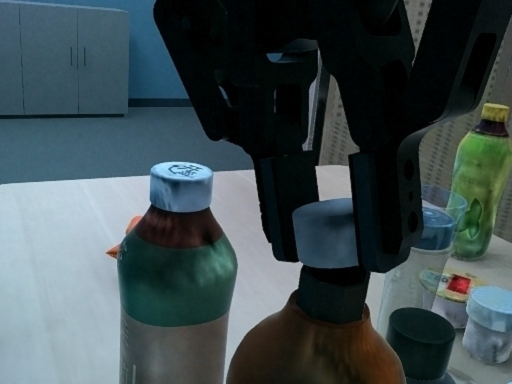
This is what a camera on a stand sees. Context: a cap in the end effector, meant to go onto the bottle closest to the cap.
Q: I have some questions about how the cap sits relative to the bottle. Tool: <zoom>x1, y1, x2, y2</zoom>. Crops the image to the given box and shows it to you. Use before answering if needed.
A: <zoom>260, 170, 410, 320</zoom>
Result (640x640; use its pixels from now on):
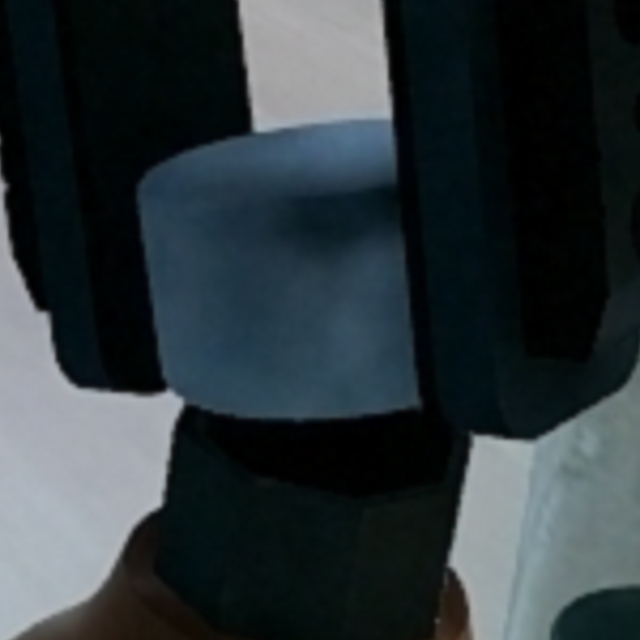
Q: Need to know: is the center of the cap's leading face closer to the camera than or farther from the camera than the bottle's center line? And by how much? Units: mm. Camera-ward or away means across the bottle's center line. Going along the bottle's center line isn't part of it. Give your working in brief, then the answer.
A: Bottom at (346, 362), bottle at (324, 430)
Gap along the axis ≈ 4.1 mm
Pushed straight on, it lands at (339, 408)
Its miss has a component of 24.5 px farther from the camera
Scale that way ≈ 5.51 px/mm
Offset = 24.5 / 5.51 = 4.4 mm
Answer: Farther, 4.4 mm
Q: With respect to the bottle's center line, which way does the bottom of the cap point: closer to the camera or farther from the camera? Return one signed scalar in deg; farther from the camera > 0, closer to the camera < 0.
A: -7
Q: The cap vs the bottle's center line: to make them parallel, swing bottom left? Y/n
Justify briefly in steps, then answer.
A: Bottom at (346, 362)
10 mm back along its center line: (331, 242)
If it were straight, that would be at (365, 248)
The difference has a component of 34.3 px left
At about 12.78 px/mm, that's 34.3 / 12.78 = 2.7 mm
Its top leans asin(2.7 / 10) = 16° that way, so its bottom points right
Answer: Yes
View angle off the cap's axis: 73°
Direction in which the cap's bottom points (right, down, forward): [0.15, 0.98, 0.16]
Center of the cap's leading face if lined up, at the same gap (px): (332, 384)
